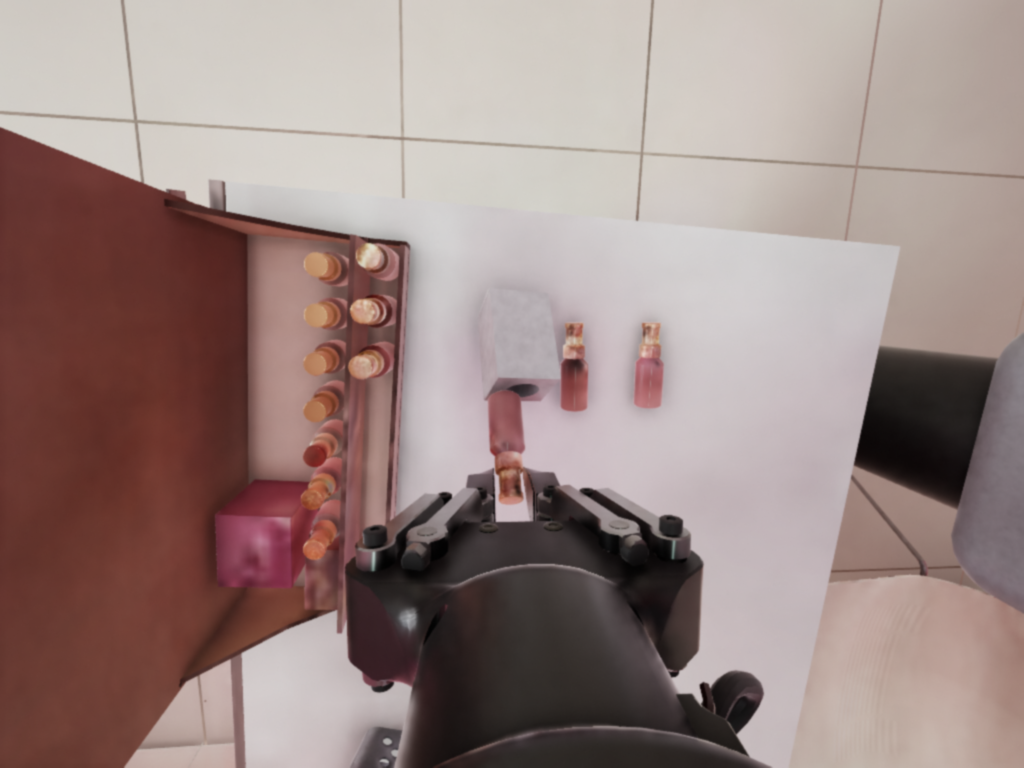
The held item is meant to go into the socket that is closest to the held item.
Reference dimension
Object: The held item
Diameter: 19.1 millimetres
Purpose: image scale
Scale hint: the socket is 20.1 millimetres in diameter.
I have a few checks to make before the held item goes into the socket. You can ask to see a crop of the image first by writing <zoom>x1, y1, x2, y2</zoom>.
<zoom>410, 330, 600, 520</zoom>
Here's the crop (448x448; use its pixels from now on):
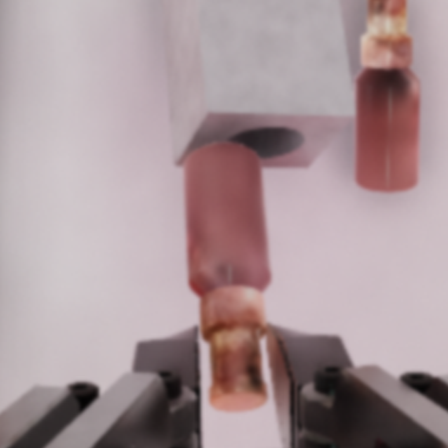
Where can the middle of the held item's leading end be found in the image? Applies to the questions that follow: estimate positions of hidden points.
(221, 160)
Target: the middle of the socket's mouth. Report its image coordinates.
(264, 143)
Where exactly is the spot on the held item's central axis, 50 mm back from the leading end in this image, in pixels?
(236, 359)
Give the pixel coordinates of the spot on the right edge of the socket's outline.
(305, 139)
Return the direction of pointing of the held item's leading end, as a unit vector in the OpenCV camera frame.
[-0.07, -0.84, 0.54]
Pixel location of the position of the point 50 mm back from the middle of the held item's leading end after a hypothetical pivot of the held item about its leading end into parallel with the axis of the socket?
(241, 369)
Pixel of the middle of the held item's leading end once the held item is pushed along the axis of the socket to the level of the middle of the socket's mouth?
(220, 143)
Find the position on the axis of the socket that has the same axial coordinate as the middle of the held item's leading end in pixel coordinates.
(265, 159)
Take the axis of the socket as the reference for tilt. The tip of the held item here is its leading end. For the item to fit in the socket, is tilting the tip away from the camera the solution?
No
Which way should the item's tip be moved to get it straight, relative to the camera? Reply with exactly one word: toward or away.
toward
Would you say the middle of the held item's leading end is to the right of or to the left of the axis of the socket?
left
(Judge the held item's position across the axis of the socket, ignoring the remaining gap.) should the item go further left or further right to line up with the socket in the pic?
further right
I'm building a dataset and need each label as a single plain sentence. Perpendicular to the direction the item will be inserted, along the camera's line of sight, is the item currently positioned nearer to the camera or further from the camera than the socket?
It is positioned nearer to the camera.
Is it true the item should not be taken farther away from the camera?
No
